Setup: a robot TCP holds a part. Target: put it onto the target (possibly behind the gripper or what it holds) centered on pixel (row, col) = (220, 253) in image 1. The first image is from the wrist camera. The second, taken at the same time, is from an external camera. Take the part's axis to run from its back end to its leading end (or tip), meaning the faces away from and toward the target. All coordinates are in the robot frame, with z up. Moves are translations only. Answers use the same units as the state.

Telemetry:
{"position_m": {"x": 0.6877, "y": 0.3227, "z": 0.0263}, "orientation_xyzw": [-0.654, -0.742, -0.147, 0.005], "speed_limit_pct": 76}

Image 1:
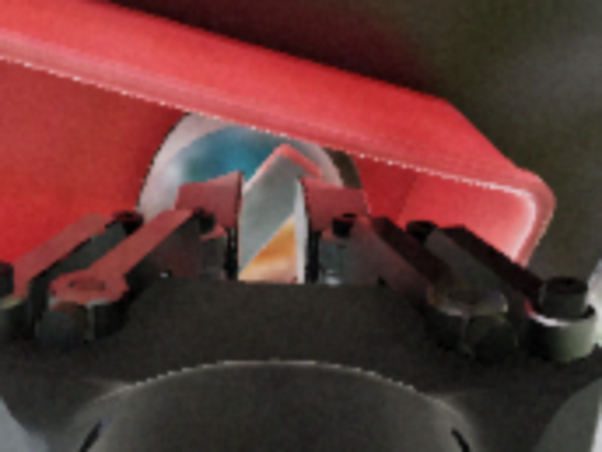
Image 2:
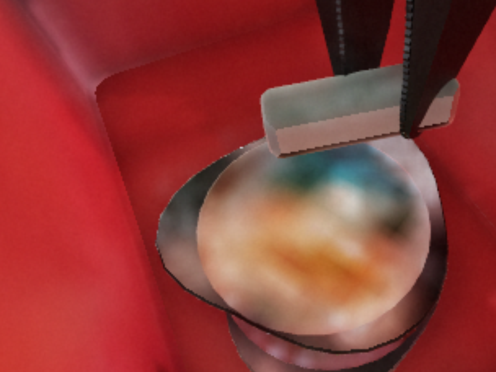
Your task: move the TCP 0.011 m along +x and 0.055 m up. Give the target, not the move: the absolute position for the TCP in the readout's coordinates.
{"x": 0.6987, "y": 0.3227, "z": 0.0813}
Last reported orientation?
[-0.654, -0.742, -0.147, 0.005]
